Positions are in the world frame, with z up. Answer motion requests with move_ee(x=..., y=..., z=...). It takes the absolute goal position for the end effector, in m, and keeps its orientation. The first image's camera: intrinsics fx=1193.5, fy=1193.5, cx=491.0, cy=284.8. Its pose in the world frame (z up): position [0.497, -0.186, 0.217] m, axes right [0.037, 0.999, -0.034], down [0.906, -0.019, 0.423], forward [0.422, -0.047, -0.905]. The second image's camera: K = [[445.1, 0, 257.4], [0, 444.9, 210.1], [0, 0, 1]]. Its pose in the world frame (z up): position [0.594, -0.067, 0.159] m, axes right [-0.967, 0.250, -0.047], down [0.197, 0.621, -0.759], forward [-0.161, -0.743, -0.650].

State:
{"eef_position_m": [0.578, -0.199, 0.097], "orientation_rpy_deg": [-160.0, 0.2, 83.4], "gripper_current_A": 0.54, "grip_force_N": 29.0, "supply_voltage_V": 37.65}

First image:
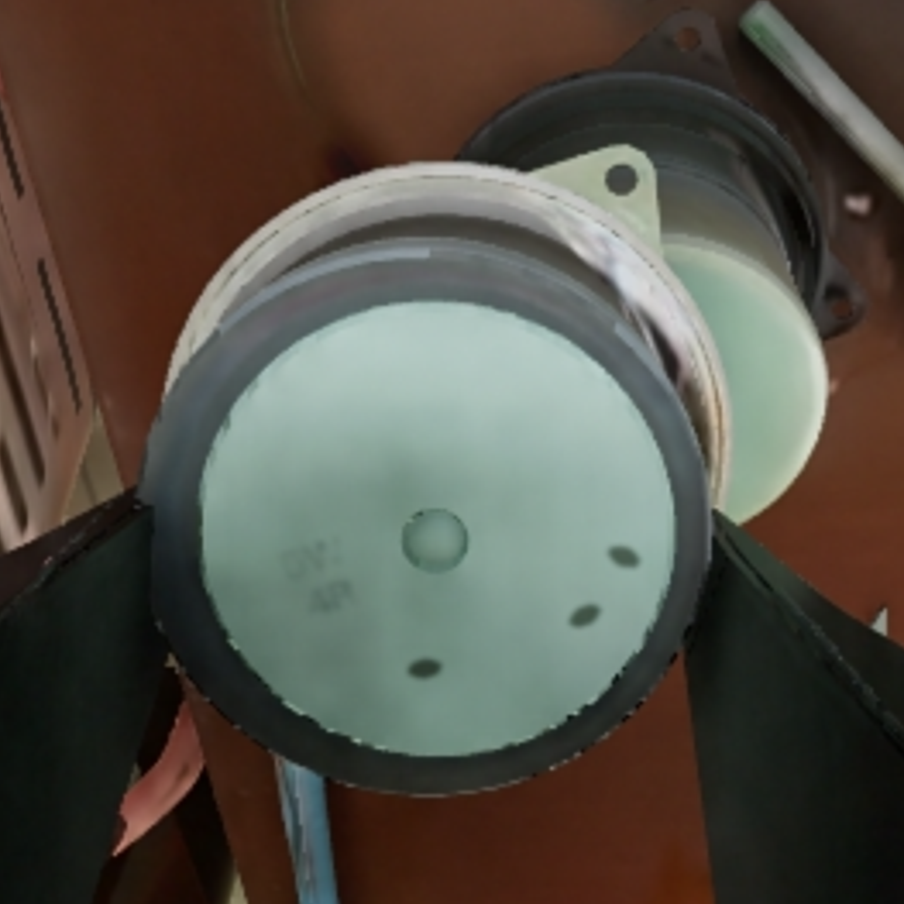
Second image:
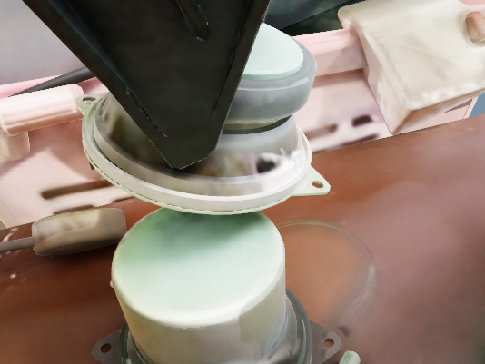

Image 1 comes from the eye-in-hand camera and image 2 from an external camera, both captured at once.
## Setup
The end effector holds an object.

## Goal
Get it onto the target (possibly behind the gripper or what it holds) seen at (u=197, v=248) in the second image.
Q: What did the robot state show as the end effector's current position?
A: [0.578, -0.199, 0.097]
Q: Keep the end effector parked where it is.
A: move_ee(x=0.578, y=-0.199, z=0.097)
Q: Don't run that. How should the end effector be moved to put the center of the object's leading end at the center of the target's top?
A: move_ee(x=0.586, y=-0.170, z=0.076)
